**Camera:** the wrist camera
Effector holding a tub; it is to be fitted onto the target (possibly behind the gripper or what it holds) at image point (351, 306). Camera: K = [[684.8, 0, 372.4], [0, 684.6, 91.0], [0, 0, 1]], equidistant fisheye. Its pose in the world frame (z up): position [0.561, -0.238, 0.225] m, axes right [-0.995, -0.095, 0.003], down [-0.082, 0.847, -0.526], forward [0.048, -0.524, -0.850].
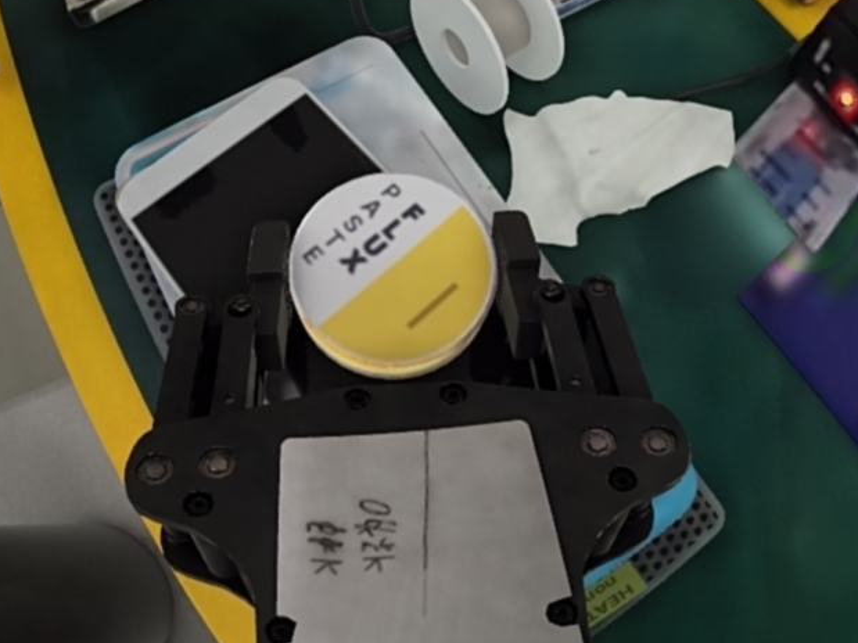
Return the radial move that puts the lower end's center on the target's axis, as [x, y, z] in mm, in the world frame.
[9.9, 5.5, 0.0]
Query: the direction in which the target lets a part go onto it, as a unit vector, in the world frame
[0.00, 0.00, -1.00]
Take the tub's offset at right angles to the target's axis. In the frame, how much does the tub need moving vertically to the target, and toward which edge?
4.5 mm, toward the bottom edge
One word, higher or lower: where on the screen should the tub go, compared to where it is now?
lower
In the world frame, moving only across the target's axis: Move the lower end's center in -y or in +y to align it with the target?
+y
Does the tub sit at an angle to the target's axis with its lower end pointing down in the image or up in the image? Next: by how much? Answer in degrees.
2 deg down
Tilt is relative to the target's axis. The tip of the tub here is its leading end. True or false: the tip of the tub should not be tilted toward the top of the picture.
False
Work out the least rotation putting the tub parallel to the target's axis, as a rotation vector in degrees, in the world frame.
[-2, -1, 0]
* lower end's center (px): (392, 285)
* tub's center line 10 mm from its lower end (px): (393, 272)
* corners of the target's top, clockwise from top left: (105, 195), (291, 64), (629, 404), (432, 594)
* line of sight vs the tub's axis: 18 deg
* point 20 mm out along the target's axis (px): (349, 285)
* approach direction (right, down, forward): [0.00, 0.53, 0.85]
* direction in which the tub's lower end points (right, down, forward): [0.01, 0.56, 0.83]
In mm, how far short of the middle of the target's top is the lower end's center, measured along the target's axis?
Hard to tell from nearly end-on: probably 0 to 19 mm. A side view would help.
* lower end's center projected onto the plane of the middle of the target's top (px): (391, 289)
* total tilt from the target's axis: 2 deg
